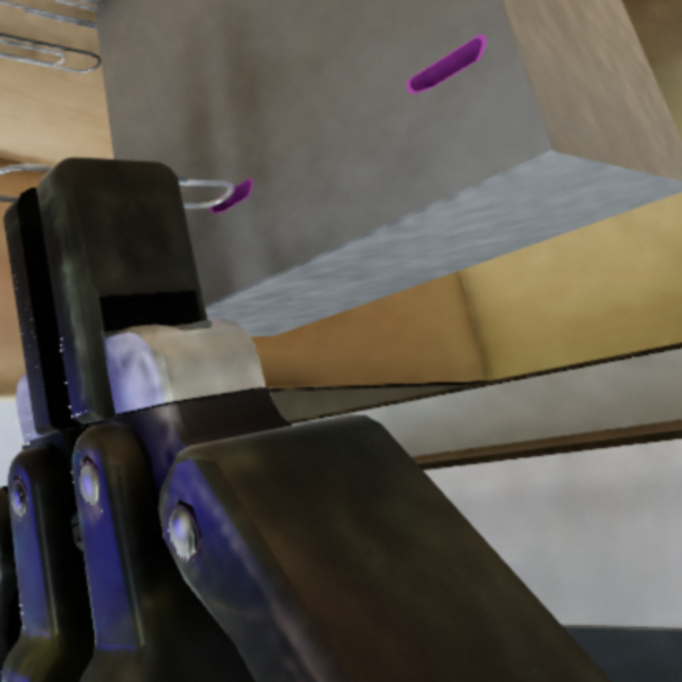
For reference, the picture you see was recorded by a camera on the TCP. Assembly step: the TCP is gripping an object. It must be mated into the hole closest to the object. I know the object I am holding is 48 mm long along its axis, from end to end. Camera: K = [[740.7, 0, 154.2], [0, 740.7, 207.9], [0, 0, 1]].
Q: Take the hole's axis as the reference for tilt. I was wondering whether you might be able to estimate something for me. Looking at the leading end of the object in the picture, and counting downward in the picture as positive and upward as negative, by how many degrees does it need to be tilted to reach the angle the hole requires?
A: +3°

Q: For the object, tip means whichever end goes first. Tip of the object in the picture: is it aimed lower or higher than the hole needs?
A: higher
